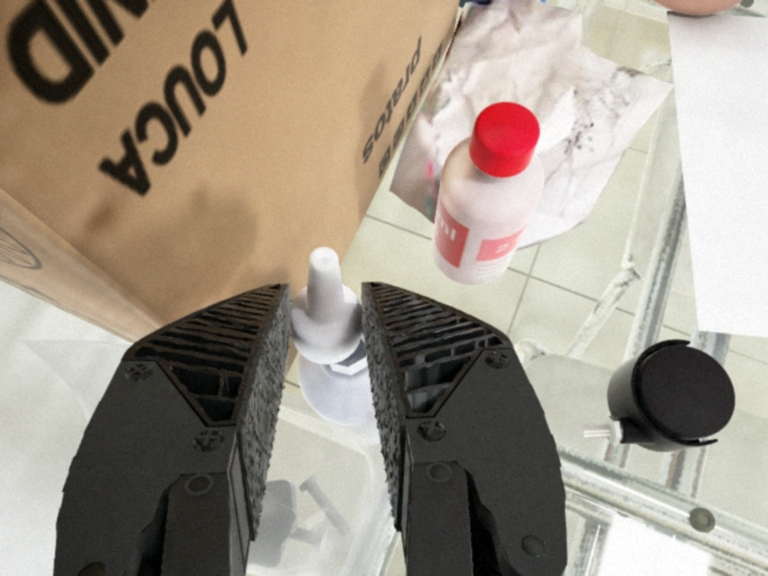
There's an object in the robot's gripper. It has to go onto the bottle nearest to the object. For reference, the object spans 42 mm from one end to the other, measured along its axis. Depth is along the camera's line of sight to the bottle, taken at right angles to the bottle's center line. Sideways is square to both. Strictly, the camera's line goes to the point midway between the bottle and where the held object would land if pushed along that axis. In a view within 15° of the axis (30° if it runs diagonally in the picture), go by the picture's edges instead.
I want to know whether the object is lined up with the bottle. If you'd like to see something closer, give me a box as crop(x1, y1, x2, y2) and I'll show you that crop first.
crop(240, 240, 410, 410)
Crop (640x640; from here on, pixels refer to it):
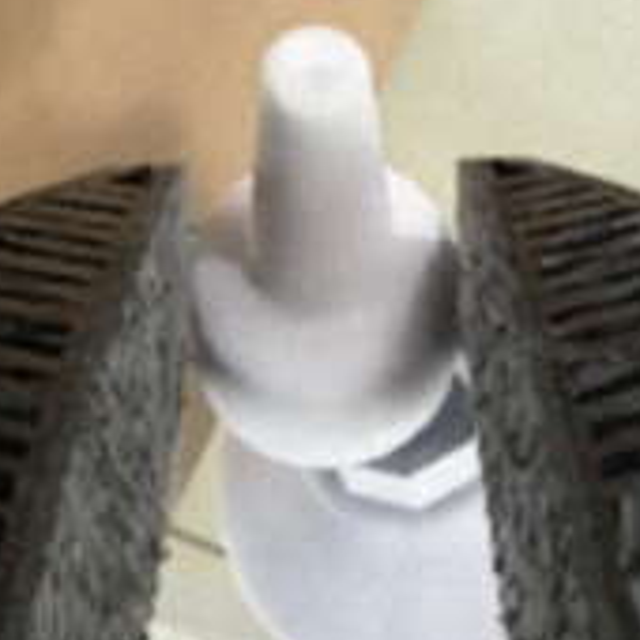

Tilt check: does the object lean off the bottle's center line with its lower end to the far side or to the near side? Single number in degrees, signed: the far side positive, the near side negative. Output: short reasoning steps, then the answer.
If it were straight, the object would be seen about 18° from end-on
It's seen about 22° from end-on
Its upper end leans 22 - 18 = 4° to the far side, so its lower end points to the near side
Final answer: -4

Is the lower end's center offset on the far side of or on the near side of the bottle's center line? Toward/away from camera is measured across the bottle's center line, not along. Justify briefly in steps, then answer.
Lower end at (327, 347), bottle at (395, 382)
Gap along the axis ≈ 4.8 mm
Pushed straight on, it lands at (334, 365)
Its miss has a component of 37.9 px to the far side
Scale that way ≈ 12.59 px/mm
Offset = 37.9 / 12.59 = 3.0 mm
Final answer: Far side
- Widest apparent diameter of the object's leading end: 264 px
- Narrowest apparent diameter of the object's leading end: 242 px
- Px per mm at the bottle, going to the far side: 12.7
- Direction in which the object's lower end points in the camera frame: [-0.07, 0.45, 0.89]
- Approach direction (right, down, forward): [0.02, 0.36, 0.93]
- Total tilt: 8°
